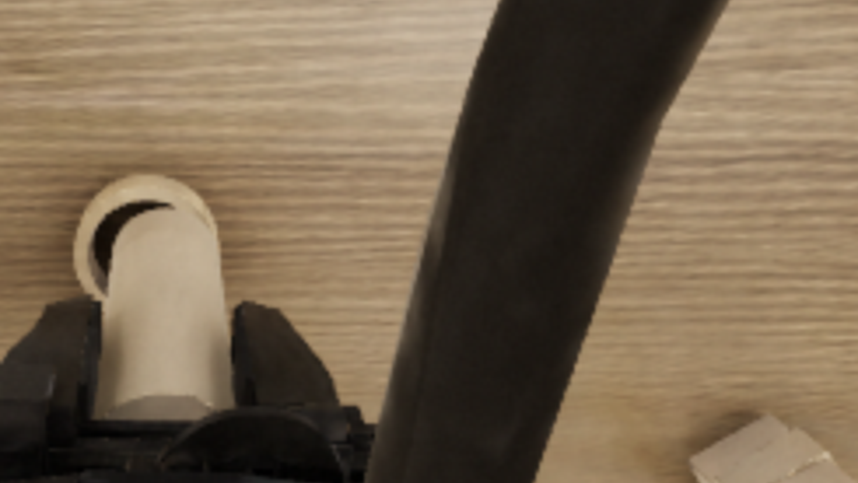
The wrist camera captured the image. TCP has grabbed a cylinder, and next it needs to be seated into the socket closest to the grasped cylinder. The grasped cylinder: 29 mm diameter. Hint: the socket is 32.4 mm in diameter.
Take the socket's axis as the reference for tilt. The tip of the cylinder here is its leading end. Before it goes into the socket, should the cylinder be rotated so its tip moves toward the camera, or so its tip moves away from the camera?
It should be rotated so its tip moves away from the camera.
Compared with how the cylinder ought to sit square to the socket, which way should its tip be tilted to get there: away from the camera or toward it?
Away from the camera
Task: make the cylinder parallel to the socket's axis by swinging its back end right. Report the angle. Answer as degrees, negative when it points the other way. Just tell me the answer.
-1
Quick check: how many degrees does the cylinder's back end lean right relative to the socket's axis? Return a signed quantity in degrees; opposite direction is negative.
1
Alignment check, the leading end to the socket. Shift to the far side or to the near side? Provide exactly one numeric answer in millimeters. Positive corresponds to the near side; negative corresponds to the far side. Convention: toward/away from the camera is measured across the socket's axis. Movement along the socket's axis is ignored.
-2
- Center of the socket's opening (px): (146, 257)
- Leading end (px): (165, 257)
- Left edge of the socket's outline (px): (87, 253)
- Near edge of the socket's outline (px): (150, 200)
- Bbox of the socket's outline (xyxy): [88, 201, 204, 311]
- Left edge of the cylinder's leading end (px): (112, 253)
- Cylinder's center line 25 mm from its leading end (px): (165, 298)
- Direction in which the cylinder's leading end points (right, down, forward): [-0.04, -0.47, 0.88]
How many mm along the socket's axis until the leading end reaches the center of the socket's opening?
Unclear at this size: about 0 to 15 mm. A closer look would settle it.
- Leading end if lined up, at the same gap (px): (146, 263)
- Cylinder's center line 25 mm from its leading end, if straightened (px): (164, 288)
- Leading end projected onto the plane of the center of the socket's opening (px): (165, 251)
